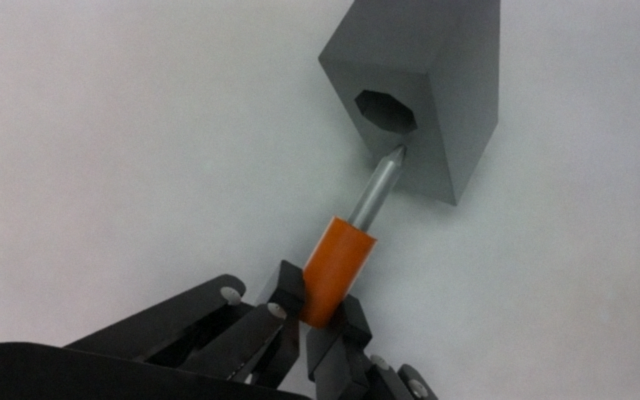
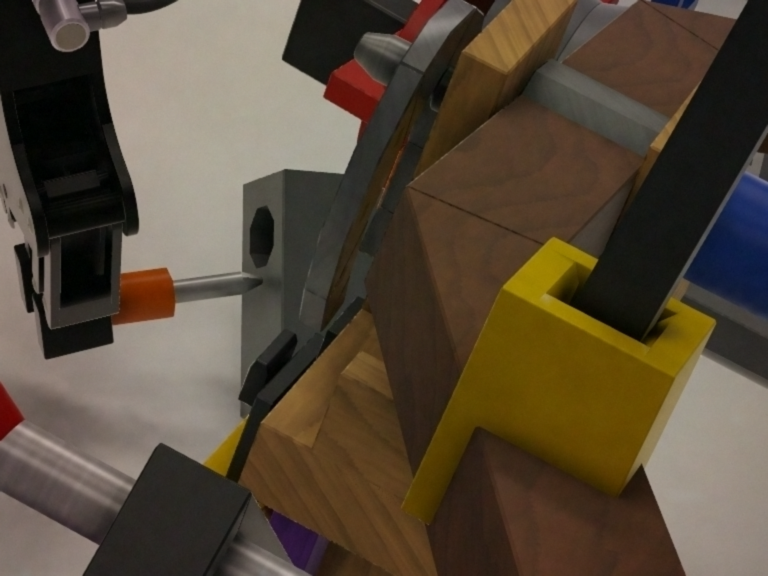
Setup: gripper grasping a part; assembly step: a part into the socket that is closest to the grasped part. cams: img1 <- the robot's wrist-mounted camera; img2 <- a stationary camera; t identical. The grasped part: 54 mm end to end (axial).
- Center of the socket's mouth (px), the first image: (385, 113)
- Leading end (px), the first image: (403, 145)
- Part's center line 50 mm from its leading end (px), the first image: (312, 301)
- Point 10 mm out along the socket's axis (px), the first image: (366, 146)
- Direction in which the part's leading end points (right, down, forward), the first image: [0.50, -0.87, -0.03]
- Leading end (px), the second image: (262, 280)
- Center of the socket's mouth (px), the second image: (261, 237)
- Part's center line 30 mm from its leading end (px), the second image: (153, 294)
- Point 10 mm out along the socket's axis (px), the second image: (226, 234)
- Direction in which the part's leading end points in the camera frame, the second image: [0.93, -0.13, 0.34]
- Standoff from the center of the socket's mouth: 0.9 mm
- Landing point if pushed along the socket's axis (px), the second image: (265, 280)
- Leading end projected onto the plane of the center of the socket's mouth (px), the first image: (404, 142)

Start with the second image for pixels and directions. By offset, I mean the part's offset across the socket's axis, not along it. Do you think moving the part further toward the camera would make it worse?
Yes

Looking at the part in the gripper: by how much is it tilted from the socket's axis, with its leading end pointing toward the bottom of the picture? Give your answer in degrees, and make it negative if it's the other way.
-11

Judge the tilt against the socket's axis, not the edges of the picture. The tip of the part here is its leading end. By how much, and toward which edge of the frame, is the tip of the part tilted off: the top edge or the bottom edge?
11° toward the top edge

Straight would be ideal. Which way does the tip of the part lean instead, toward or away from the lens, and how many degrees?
Toward the lens, 5°

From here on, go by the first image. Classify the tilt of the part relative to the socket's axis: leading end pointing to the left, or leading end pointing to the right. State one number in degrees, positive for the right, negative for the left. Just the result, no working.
1

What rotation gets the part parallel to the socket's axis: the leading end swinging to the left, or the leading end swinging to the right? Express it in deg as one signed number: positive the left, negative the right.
1
